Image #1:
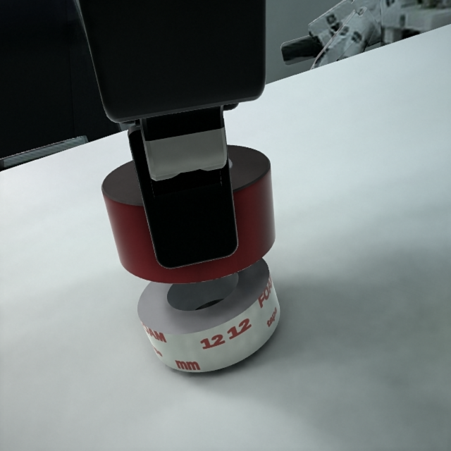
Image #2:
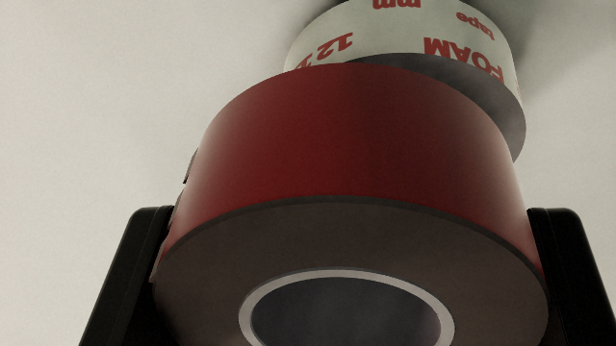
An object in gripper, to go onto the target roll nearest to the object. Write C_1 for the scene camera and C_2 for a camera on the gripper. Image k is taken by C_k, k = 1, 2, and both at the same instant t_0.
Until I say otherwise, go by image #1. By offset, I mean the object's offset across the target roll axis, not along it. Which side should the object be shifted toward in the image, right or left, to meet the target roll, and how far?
Left, 3.9 mm
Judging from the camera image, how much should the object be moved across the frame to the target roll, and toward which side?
3.9 mm toward the left
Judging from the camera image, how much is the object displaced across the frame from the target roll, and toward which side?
3.9 mm toward the right
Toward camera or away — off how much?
8.0 mm away from the camera.
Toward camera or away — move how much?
8.0 mm toward the camera.
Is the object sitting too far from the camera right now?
Yes
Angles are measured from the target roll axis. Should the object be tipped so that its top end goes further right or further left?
left
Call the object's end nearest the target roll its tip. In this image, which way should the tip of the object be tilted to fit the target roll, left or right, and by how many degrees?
Right, 9 degrees
